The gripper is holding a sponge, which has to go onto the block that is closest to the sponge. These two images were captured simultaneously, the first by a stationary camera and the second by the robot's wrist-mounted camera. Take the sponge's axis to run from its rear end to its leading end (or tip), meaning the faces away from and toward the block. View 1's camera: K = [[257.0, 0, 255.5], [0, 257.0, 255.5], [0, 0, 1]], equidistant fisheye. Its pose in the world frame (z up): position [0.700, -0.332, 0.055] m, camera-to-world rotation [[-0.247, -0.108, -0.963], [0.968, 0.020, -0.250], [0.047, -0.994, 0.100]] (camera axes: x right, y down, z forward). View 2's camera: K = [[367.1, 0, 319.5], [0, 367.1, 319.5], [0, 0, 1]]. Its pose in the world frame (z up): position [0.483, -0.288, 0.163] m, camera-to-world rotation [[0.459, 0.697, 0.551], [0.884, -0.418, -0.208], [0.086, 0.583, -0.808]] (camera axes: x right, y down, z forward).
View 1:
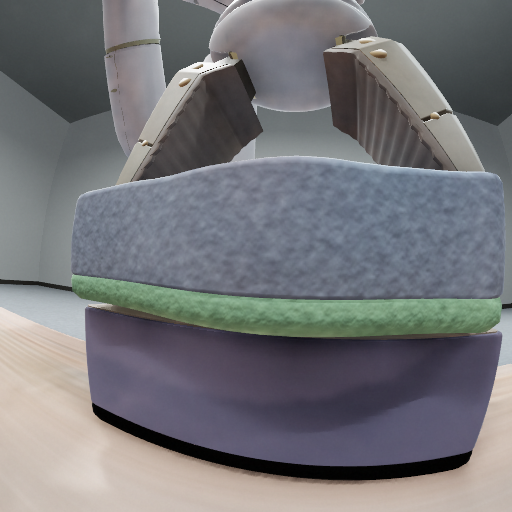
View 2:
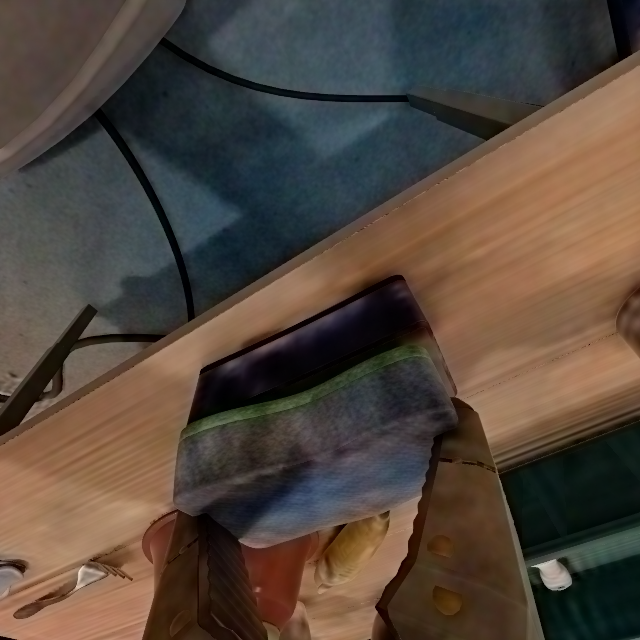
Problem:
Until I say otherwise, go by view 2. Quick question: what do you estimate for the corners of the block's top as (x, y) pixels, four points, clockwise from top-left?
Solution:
(181, 428), (427, 319), (460, 398), (247, 480)
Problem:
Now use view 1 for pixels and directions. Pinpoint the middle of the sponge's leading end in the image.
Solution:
(280, 300)
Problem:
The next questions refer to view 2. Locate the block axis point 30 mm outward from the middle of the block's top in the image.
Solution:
(329, 467)
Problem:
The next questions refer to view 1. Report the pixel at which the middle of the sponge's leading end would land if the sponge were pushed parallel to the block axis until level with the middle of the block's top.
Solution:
(279, 319)
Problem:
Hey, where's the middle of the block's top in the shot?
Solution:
(284, 318)
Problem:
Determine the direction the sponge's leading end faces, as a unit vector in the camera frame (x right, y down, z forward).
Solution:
[-0.03, 1.00, 0.01]
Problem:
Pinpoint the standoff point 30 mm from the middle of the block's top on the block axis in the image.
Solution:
(287, 228)
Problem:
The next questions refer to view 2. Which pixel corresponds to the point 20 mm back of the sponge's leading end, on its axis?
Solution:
(331, 465)
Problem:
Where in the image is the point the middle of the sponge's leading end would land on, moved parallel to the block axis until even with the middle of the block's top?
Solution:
(323, 416)
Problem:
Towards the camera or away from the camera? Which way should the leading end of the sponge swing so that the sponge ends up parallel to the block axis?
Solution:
Away
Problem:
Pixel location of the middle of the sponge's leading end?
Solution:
(324, 426)
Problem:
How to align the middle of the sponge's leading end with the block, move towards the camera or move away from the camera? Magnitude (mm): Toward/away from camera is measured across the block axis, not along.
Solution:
3 mm towards
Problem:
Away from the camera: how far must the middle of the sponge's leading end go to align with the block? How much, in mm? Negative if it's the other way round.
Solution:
-3
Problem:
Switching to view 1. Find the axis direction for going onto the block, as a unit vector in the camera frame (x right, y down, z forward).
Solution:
[-0.05, 0.99, -0.10]
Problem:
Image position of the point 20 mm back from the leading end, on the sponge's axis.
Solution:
(282, 237)
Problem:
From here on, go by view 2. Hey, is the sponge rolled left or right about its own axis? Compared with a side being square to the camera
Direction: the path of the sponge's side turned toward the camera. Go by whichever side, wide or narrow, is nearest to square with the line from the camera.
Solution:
Left
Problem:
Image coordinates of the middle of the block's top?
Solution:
(323, 412)
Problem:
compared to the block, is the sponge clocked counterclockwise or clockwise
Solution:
clockwise
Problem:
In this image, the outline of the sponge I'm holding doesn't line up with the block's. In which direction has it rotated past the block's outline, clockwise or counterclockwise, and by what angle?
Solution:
Clockwise, 6°.
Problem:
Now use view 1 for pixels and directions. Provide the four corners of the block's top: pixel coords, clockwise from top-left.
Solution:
(79, 304), (168, 299), (431, 312), (511, 331)
